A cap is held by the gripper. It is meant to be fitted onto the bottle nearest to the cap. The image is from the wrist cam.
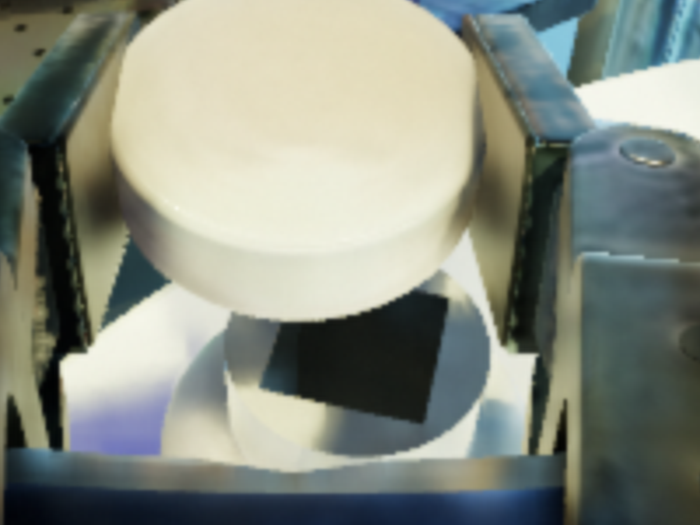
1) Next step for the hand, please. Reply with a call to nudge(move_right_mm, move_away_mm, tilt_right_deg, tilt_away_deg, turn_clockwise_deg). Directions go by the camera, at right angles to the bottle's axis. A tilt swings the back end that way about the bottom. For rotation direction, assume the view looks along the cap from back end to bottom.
nudge(8.4, -2.6, 0, 7, 0)

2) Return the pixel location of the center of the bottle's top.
(358, 341)

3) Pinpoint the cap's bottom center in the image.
(296, 168)

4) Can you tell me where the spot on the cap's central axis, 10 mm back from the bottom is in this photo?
(297, 105)

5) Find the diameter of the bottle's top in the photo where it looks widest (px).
266 px

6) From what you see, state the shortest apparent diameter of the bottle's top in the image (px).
211 px

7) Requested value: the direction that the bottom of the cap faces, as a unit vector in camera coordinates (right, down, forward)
[-0.03, 0.64, 0.76]

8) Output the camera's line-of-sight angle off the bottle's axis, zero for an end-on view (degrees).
37°

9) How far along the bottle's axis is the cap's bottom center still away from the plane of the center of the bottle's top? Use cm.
2.7 cm

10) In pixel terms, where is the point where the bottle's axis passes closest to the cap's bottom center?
(372, 188)

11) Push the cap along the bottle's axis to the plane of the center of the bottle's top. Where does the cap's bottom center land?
(295, 322)

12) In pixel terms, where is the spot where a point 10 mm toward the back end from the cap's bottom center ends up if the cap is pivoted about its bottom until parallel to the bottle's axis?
(297, 98)

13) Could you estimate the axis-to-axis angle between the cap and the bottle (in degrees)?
7°
